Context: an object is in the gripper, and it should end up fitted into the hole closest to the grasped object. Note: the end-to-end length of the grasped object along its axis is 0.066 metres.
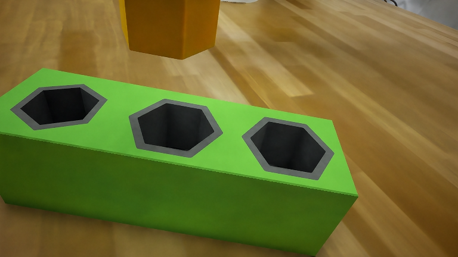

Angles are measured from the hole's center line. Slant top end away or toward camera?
away
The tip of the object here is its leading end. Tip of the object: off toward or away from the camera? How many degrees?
Away, 2.5°
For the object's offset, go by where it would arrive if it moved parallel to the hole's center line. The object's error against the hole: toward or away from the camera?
Toward
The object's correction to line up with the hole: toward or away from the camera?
Away
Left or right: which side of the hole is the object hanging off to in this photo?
left
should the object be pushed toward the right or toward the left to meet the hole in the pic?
toward the right
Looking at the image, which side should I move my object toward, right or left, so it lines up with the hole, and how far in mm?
Right, 3 mm
